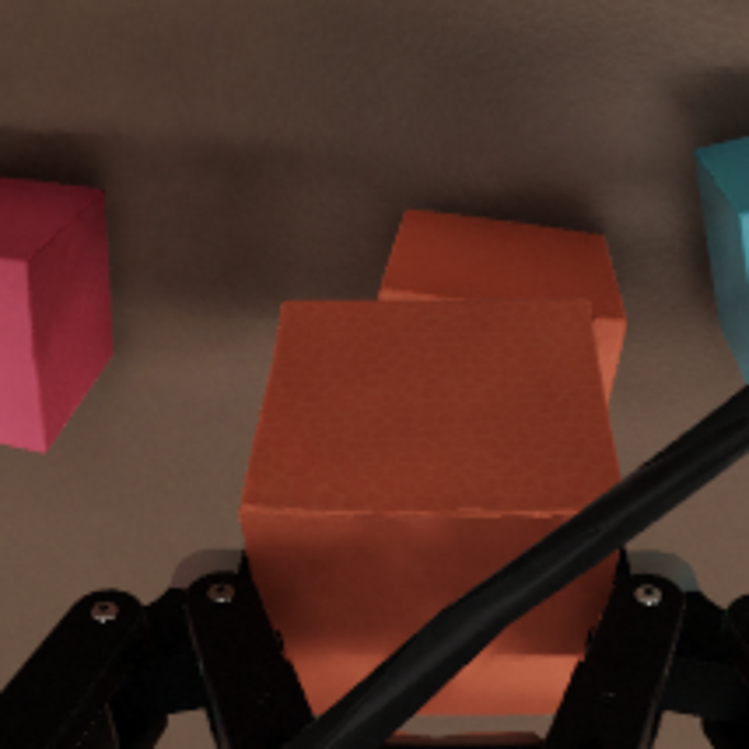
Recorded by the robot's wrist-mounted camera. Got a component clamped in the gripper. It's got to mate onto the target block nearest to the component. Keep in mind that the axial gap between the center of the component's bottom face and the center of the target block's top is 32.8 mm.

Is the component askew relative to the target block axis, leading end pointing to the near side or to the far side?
Near side
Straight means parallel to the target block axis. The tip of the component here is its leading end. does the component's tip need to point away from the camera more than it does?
yes
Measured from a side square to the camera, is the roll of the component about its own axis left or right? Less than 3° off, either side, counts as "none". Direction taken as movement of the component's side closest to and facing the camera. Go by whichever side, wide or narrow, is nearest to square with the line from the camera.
none
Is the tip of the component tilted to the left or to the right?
The tip is tilted to the left.
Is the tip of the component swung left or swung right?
It's swung left.
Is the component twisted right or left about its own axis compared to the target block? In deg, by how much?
Left, 6.2°
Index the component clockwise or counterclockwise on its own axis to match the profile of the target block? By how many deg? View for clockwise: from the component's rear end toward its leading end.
Clockwise, 6.2°
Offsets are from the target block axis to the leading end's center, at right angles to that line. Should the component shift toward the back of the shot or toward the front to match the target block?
Toward the back
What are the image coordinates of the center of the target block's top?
(488, 417)
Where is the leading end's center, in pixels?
(436, 409)
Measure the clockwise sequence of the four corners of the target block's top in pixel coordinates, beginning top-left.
(379, 289), (629, 320), (583, 528), (360, 502)
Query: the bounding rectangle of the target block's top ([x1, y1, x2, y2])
[360, 289, 629, 528]
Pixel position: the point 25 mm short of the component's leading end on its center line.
(436, 494)
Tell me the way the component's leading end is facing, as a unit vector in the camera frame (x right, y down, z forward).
[-0.01, -0.54, 0.84]
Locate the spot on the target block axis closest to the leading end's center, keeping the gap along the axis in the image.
(485, 494)
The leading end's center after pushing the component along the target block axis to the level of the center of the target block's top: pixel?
(445, 339)
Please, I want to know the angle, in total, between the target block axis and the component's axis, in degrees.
10.6°
